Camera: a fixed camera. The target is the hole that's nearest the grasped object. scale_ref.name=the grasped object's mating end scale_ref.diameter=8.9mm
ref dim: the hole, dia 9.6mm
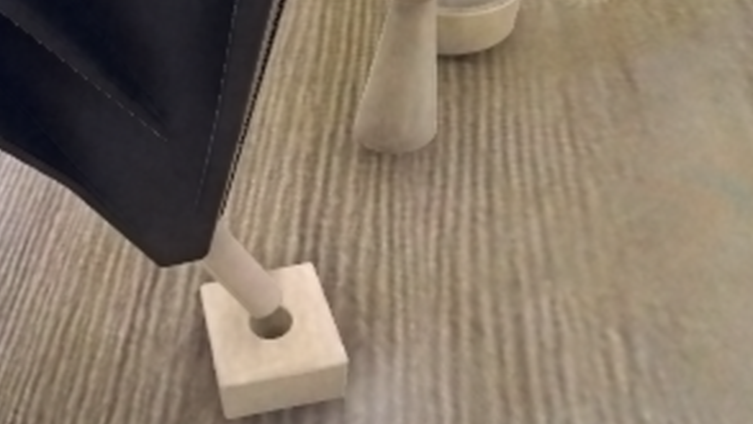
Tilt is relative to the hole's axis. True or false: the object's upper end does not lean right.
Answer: true

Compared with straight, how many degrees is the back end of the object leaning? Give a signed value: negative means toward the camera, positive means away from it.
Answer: +11°

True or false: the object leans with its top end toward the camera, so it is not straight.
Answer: False
